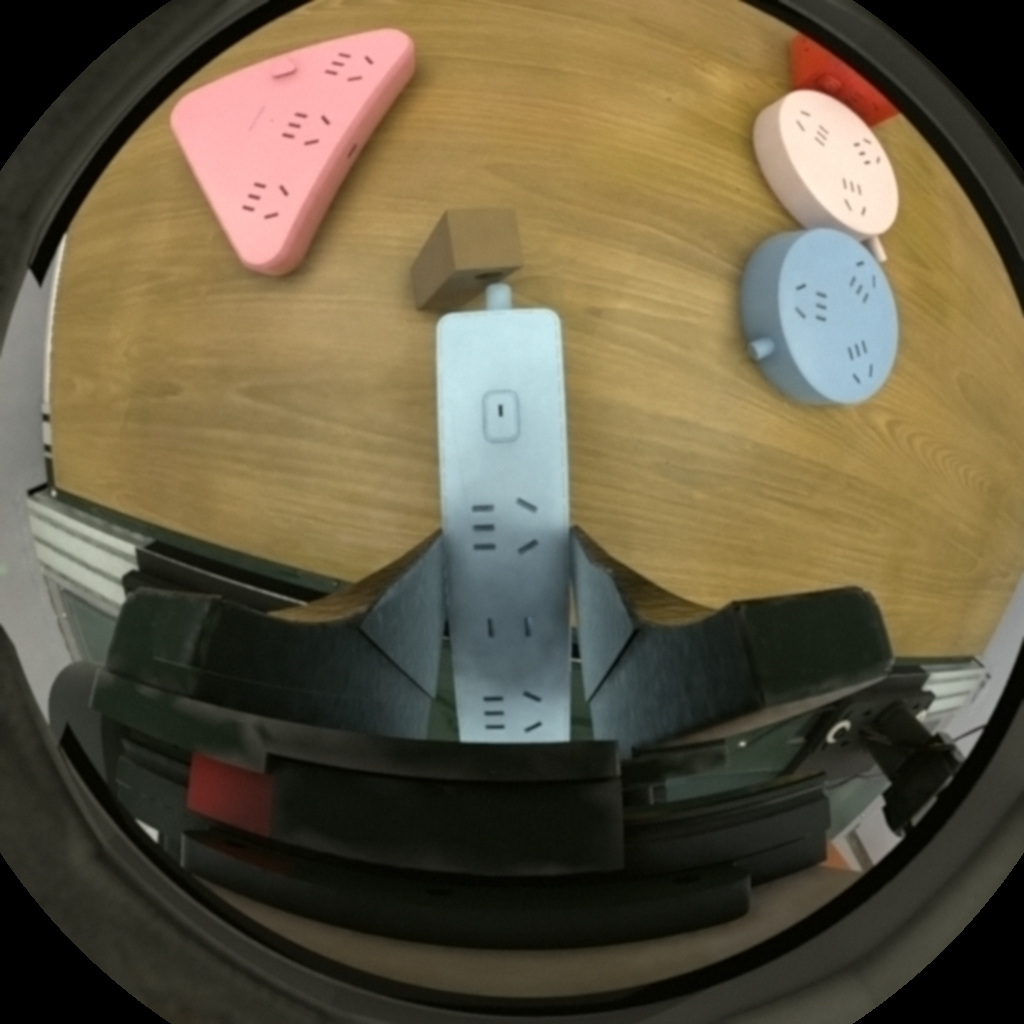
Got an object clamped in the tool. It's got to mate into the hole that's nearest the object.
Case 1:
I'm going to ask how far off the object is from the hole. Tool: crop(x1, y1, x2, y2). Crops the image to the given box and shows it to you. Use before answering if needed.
crop(440, 220, 570, 350)
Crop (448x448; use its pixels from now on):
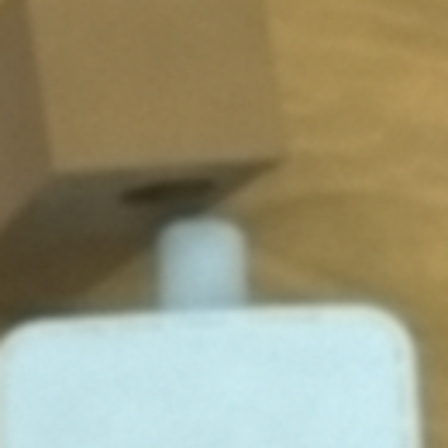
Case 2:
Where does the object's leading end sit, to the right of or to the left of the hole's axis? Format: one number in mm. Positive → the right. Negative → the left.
3
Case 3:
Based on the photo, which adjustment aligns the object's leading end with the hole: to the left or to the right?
Left
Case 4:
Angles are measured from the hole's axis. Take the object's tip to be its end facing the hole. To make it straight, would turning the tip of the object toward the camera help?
Yes
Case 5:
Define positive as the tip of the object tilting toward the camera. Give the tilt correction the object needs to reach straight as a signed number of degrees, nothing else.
14
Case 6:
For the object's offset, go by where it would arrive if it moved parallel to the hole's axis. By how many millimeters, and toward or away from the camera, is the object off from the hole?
9 mm away from the camera.
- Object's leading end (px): [200, 234]
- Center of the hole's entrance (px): [167, 191]
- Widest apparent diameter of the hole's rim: 102 px
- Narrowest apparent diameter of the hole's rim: 21 px
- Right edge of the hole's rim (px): [217, 183]
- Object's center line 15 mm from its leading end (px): [204, 357]
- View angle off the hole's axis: 77°
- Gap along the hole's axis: 4 mm
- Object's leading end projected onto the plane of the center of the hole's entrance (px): [195, 204]
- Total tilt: 16°
